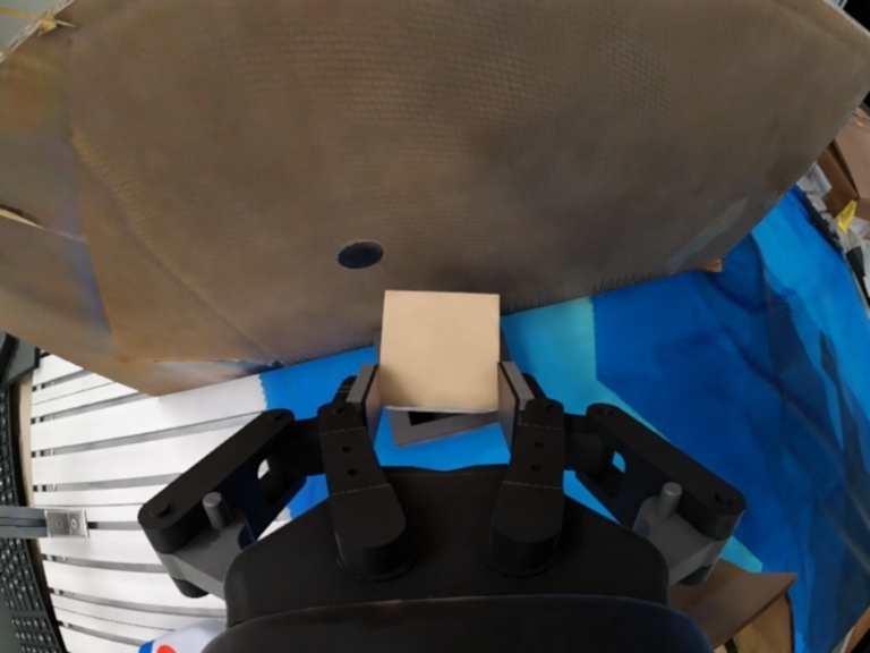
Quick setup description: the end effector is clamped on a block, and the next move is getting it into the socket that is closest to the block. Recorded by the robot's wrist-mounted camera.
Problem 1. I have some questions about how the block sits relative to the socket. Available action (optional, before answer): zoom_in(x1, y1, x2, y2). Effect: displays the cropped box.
zoom_in(370, 300, 550, 480)
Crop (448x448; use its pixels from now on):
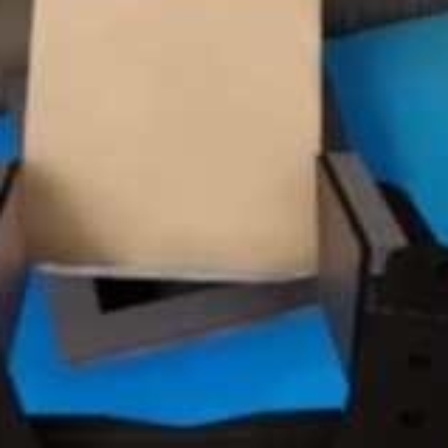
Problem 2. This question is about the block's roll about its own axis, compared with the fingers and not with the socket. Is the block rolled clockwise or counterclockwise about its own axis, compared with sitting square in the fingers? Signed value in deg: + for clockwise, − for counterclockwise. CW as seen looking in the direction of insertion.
3
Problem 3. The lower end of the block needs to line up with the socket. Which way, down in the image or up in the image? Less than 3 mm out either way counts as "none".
up
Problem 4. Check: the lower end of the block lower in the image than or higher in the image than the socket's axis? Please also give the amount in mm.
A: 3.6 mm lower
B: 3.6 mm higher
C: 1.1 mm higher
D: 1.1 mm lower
A
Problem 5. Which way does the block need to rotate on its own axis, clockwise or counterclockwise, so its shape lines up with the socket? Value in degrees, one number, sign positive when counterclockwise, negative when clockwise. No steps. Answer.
15
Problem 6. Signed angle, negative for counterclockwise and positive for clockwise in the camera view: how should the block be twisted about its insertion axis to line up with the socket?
-15°
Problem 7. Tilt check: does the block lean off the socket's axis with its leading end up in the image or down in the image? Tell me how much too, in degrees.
up, 7°
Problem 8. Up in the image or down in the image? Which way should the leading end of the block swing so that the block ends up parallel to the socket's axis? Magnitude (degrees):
down, 7°
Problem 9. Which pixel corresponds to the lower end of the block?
[172, 163]
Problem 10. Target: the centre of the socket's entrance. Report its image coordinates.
[171, 202]
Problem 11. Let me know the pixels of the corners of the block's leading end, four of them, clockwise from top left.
[65, 49], [286, 57], [283, 281], [52, 273]
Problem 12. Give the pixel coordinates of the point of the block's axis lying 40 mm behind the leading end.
[173, 129]
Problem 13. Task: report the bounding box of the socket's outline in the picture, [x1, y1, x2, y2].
[60, 95, 285, 314]
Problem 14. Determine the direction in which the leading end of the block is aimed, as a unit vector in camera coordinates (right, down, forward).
[0.01, 0.25, 0.97]
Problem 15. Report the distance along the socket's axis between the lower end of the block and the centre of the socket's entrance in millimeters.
Unclear when looking along the axis: about 46 to 72 mm. A side view would settle it.
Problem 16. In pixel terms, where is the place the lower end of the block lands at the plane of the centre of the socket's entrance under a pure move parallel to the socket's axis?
[169, 215]
